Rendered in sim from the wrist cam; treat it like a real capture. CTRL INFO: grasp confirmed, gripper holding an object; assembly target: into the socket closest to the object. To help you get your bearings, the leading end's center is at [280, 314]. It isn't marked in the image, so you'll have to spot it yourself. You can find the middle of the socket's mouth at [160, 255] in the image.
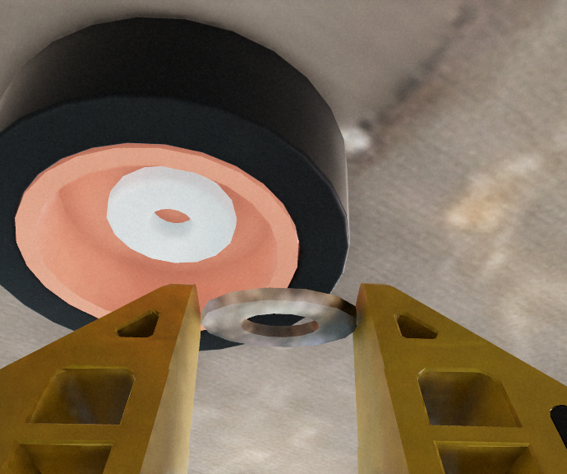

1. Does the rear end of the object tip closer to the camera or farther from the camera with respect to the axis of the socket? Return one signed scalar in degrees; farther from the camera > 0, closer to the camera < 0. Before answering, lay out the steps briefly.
If it were straight, the object would be seen about 57° from end-on
It's seen about 72° from end-on
Its rear end leans 72 - 57 = 15° farther from the camera, so its leading end points closer to the camera
Answer: 15
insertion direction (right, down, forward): [0.02, -0.77, 0.64]
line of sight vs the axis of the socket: 53°
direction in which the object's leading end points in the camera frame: [0.02, -0.91, 0.42]
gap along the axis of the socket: 11.7 mm
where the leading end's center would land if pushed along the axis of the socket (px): [282, 259]
